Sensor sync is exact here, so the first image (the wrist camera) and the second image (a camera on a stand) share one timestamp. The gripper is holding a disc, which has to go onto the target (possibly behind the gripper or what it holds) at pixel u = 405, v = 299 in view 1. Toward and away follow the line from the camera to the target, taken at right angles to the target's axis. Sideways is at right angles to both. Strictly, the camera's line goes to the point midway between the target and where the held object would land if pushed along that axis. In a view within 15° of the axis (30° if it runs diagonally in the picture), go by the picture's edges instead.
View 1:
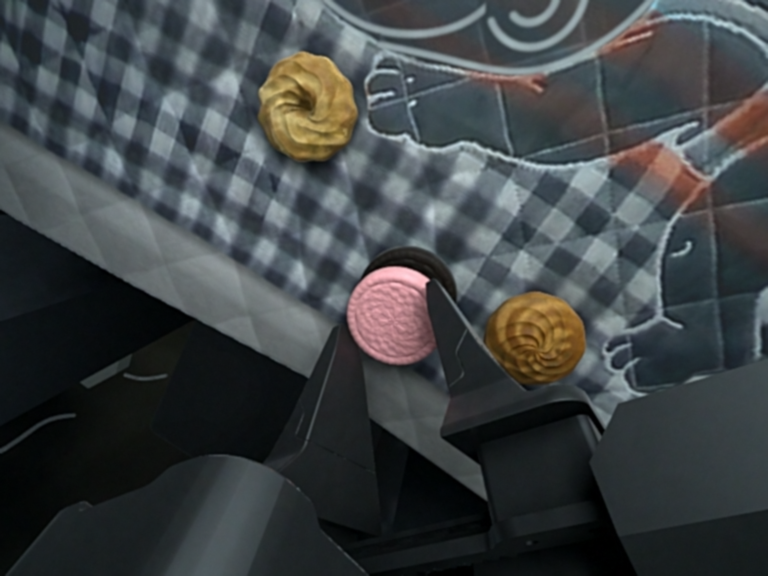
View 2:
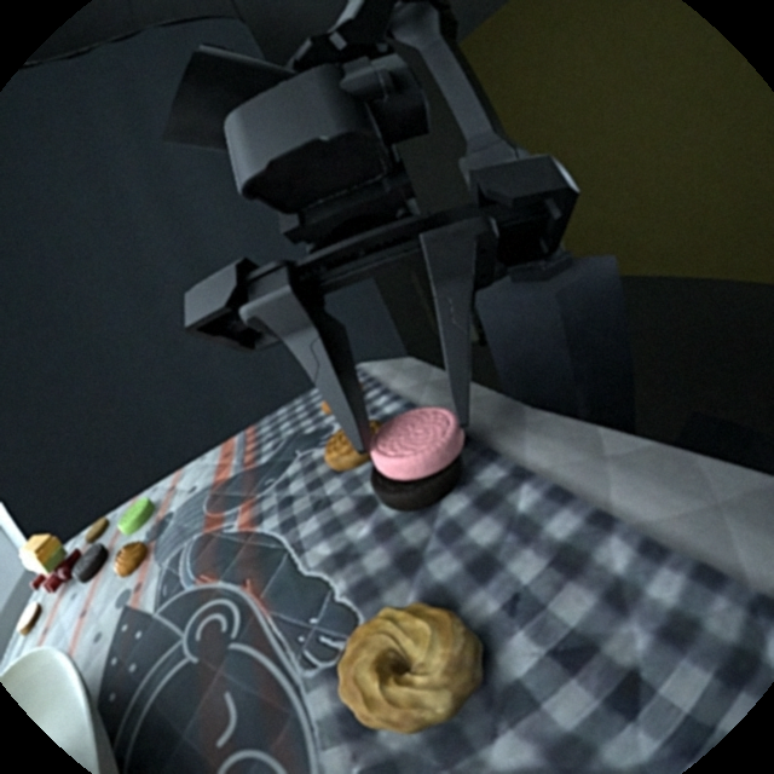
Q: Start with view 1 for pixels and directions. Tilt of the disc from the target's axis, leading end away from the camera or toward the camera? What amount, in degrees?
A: Toward, 4°
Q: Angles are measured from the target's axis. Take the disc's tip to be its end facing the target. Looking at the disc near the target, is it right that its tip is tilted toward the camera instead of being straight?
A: Yes
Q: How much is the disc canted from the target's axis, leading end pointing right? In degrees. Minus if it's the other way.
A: +1
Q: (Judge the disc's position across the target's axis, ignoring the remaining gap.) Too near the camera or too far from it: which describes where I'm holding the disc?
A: Too far from it.
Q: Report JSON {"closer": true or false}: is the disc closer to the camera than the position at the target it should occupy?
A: {"closer": false}
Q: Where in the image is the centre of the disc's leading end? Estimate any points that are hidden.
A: (398, 312)
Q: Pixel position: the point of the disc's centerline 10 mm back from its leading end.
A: (393, 321)
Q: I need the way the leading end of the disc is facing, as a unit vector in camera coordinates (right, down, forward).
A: [0.24, -0.32, 0.92]
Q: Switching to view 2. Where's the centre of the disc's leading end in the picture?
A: (419, 449)
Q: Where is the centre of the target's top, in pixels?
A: (411, 460)
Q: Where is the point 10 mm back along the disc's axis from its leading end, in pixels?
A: (412, 430)
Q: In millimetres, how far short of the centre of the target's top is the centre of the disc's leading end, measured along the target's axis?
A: 2.2 mm
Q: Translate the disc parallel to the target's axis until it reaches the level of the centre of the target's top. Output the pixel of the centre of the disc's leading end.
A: (421, 453)
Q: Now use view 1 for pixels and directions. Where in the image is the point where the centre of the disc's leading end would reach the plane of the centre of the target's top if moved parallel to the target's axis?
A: (399, 310)
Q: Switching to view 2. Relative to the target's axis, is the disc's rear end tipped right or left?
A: Right
